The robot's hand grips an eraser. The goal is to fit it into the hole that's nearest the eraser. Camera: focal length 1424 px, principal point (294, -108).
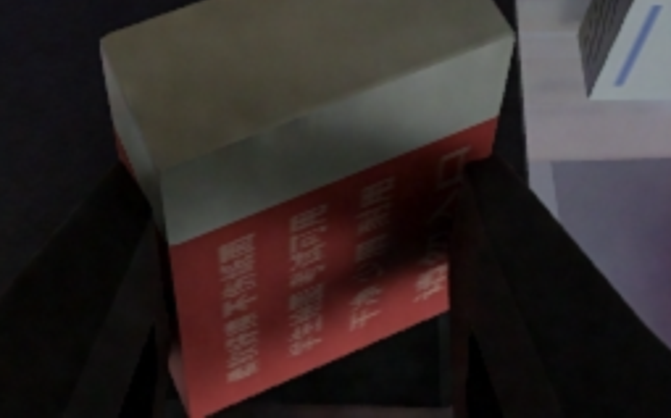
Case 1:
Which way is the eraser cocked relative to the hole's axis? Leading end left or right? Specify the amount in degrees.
1° right
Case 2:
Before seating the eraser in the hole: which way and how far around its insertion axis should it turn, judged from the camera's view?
clockwise 26°
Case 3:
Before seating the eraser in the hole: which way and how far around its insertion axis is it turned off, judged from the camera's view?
counterclockwise 26°
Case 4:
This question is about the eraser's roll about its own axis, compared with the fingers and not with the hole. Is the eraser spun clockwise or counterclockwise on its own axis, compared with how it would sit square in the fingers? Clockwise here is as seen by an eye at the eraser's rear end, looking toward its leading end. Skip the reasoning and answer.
counterclockwise
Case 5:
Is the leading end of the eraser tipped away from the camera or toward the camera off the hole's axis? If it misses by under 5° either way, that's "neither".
toward
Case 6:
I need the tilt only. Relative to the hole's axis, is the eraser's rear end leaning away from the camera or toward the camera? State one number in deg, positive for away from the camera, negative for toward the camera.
7
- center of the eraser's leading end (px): (302, 307)
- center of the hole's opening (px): (293, 322)
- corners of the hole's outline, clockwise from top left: (141, 240), (448, 249), (454, 408), (128, 399)
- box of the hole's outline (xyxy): [128, 240, 454, 408]
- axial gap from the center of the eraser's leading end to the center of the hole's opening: 4.1 mm
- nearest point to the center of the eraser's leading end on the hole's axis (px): (294, 308)
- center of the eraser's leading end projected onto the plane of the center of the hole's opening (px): (301, 320)
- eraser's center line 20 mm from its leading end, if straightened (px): (307, 230)
